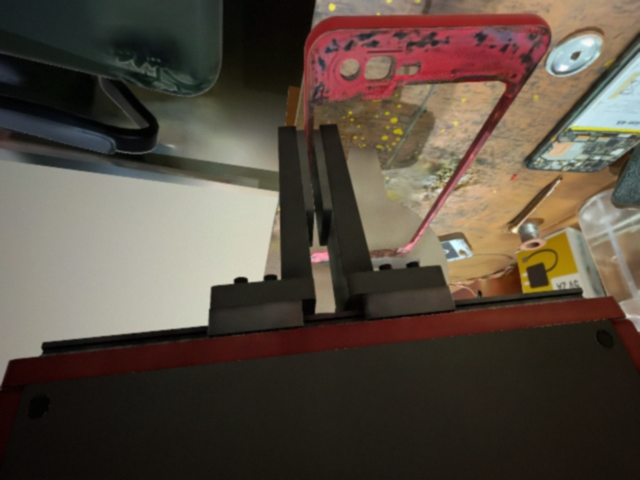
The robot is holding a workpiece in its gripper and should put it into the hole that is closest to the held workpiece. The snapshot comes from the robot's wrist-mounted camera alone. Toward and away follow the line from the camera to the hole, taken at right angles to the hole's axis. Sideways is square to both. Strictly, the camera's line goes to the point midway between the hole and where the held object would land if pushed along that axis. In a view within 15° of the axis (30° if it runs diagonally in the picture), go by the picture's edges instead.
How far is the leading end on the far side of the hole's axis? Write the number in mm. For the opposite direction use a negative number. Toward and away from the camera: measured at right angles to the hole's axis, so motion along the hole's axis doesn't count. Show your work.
Leading end at (356, 256), hole at (367, 262)
Gap along the axis ≈ 11.6 mm
Pushed straight in, it lands at (354, 262)
Its miss has a component of 5.0 px nearer to the camera
Scale that way ≈ 1.24 px/mm
Offset = 5.0 / 1.24 = 4.0 mm
Final answer: -4.0
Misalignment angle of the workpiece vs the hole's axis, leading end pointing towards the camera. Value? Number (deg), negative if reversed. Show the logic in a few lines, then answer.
Leading end at (356, 256)
50 mm back along its center line: (369, 218)
If it were straight, that would be at (369, 221)
The difference has a component of 3.1 px further from the camera
At about 1.52 px/mm, that's 3.1 / 1.52 = 2.0 mm
Its tail end leans asin(2.0 / 50) = 2° that way, so its leading end points nearer to the camera
Final answer: +2
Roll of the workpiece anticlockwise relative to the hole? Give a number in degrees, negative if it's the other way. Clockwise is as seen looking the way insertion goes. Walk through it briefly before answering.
Across its leading end, its midline runs from (309, 260) to (402, 252)
Matched to the hole, that would run from (309, 254) to (403, 258)
So it's rolled about 8° anticlockwise
Final answer: +8
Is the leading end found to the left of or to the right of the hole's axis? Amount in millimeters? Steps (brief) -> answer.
Leading end at (356, 256), hole at (367, 262)
Gap along the axis ≈ 11.6 mm
Pushed straight in, it lands at (354, 262)
Its miss has a component of 12.0 px to the left
Scale that way ≈ 1.37 px/mm
Offset = 12.0 / 1.37 = 8.8 mm
Final answer: left, 8.8 mm
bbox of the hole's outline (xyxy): [314, 254, 421, 269]
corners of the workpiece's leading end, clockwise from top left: (309, 256), (401, 248), (403, 256), (310, 264)
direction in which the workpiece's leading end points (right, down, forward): [-0.05, 0.47, 0.88]
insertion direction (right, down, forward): [-0.04, 0.43, 0.90]
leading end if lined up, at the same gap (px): (370, 256)
